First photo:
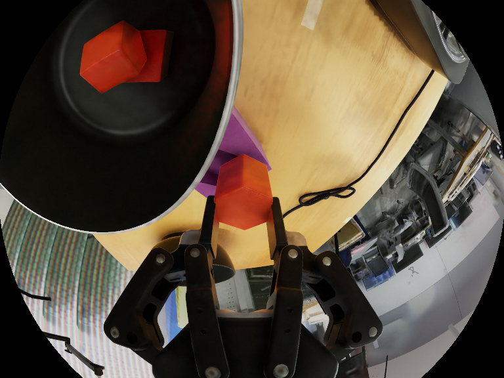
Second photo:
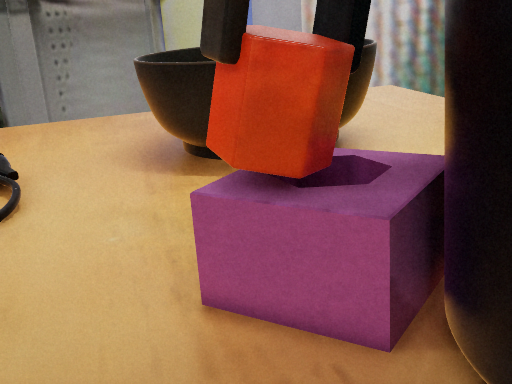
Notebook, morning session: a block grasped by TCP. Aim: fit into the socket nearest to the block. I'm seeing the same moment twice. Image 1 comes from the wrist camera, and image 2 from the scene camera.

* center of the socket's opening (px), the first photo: (217, 169)
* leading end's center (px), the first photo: (243, 175)
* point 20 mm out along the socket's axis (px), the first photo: (218, 186)
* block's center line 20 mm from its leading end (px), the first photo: (243, 191)
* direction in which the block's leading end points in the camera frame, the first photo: [-0.04, -0.64, 0.77]
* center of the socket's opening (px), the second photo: (328, 170)
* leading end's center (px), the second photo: (268, 156)
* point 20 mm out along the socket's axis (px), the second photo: (326, 112)
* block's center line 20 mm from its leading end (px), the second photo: (277, 97)
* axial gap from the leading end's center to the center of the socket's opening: 7.7 mm
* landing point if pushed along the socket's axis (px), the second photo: (269, 179)
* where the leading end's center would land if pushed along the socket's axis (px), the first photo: (242, 169)
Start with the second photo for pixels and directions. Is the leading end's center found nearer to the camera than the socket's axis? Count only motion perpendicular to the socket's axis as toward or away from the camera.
yes
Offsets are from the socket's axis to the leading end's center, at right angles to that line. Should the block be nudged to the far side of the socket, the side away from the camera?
Yes
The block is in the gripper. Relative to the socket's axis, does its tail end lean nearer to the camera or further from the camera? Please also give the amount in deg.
nearer, 2.4°
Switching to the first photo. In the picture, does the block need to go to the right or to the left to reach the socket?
It needs to go to the left.
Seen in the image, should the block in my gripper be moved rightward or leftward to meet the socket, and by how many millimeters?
Leftward, 20.8 mm
